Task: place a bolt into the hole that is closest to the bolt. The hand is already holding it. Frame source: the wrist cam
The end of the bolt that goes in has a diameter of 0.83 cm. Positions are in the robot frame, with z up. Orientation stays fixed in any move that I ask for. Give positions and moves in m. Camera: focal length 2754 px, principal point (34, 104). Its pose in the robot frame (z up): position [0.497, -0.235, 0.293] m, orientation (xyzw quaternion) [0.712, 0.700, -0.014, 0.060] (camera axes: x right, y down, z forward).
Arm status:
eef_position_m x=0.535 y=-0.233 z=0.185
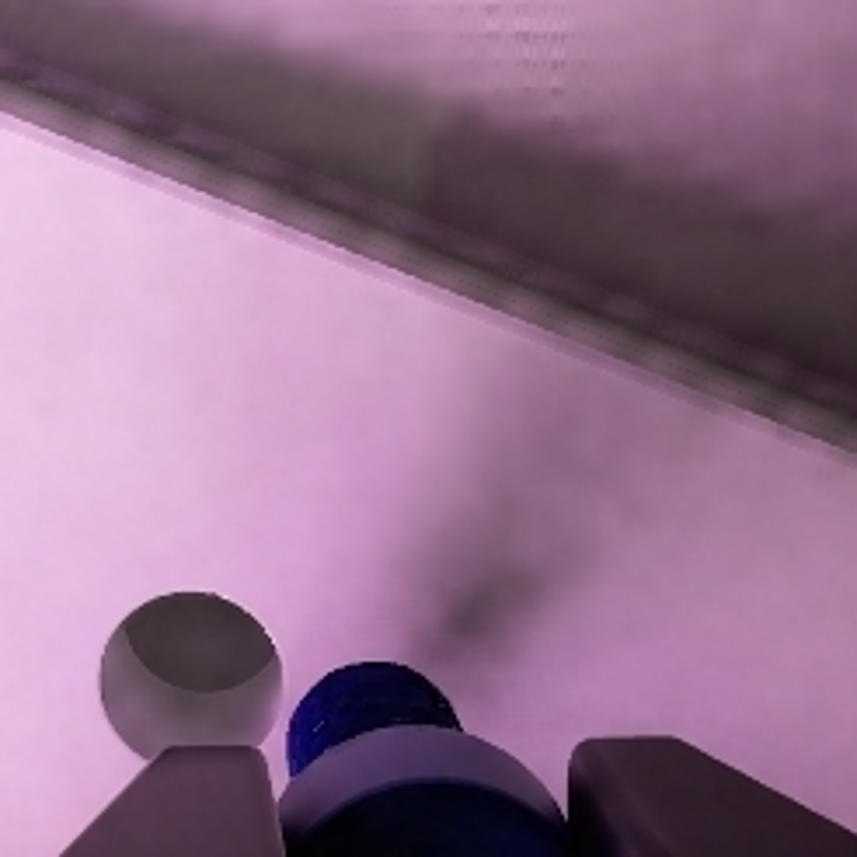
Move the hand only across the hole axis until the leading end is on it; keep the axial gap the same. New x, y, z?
x=0.534 y=-0.242 z=0.185

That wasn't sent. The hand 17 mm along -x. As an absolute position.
x=0.518 y=-0.233 z=0.185
